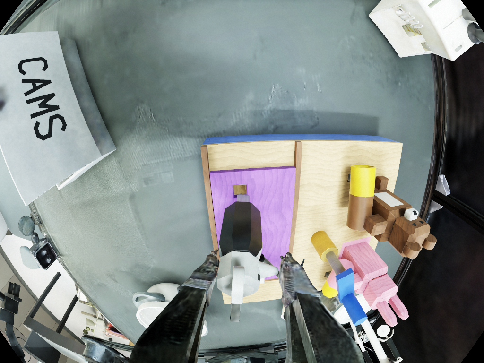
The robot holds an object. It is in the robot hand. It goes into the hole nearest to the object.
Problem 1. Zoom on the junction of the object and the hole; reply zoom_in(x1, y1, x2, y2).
zoom_in(200, 160, 300, 260)
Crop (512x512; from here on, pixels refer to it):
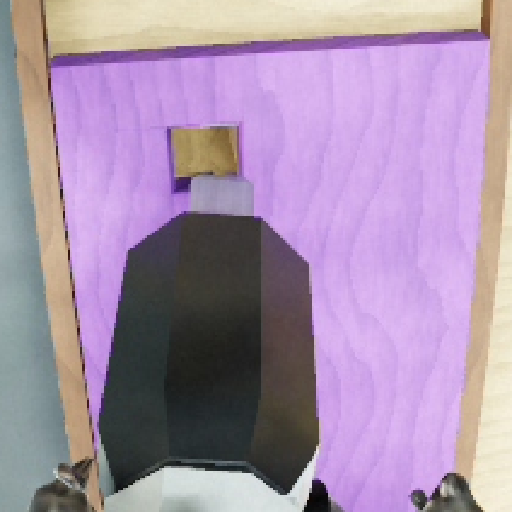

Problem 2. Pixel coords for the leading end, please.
(221, 191)

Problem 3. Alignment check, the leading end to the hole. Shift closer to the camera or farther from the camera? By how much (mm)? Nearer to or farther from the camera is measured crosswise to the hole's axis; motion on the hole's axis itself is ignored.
4.6 mm closer

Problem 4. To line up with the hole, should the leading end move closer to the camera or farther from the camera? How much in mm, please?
4.6 mm closer

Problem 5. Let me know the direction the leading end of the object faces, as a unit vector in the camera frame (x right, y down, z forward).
[0.04, -0.50, 0.87]

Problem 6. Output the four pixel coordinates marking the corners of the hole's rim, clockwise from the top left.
(169, 129), (240, 124), (242, 188), (173, 193)

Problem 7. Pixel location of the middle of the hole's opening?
(206, 159)

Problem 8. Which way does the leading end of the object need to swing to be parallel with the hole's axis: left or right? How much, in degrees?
7.9 degrees left

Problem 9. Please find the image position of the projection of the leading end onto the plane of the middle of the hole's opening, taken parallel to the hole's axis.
(219, 182)

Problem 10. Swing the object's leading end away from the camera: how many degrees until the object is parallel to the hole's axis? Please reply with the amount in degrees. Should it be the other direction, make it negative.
+7.3

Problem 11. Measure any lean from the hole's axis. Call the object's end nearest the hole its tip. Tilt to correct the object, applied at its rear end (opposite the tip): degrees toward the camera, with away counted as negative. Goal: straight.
7.3°

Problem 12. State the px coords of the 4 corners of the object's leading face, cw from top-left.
(197, 169), (247, 173), (243, 213), (195, 210)

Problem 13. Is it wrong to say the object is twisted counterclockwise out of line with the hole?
Yes

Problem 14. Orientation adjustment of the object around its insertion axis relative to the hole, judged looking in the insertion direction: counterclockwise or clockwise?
counterclockwise

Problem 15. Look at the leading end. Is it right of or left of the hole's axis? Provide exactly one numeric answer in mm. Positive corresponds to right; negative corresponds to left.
+1.5

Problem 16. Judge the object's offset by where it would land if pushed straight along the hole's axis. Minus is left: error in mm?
1.5 mm

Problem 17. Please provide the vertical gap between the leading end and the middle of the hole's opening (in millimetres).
3.6

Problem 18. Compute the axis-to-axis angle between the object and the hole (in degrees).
10.7
